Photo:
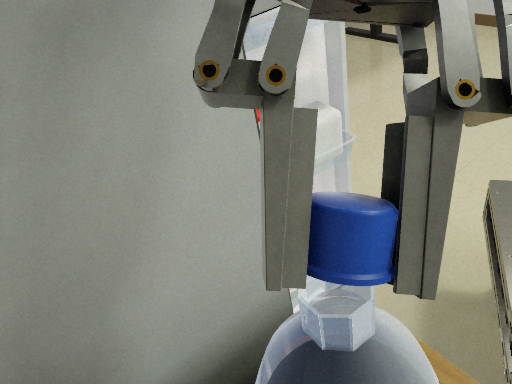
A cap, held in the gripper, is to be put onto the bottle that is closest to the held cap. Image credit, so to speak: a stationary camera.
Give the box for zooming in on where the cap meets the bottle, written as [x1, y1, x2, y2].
[230, 120, 450, 340]
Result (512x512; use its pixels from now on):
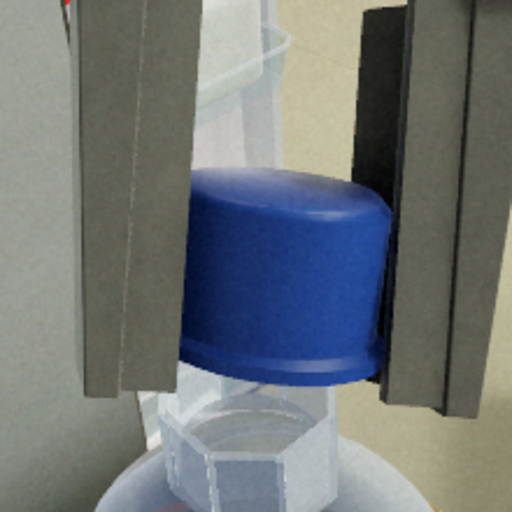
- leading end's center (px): [262, 339]
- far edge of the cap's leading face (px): [248, 303]
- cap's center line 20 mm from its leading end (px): [277, 205]
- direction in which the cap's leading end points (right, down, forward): [-0.07, 0.98, 0.18]
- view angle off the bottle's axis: 40°
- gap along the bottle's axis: 9.1 mm
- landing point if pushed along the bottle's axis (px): [264, 380]
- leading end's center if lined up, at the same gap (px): [242, 346]

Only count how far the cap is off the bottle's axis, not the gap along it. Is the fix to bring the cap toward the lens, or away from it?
Toward the lens, 1.0 mm.

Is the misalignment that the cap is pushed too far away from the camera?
Yes

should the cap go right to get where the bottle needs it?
no

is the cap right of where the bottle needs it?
yes

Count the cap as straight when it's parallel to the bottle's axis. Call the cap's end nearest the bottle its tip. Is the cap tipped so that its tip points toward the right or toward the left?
Its tip points toward the left.

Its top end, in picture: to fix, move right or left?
left

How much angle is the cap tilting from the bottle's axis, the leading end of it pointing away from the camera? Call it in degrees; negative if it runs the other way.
-29

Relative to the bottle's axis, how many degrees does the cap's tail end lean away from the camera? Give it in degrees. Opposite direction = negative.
+29
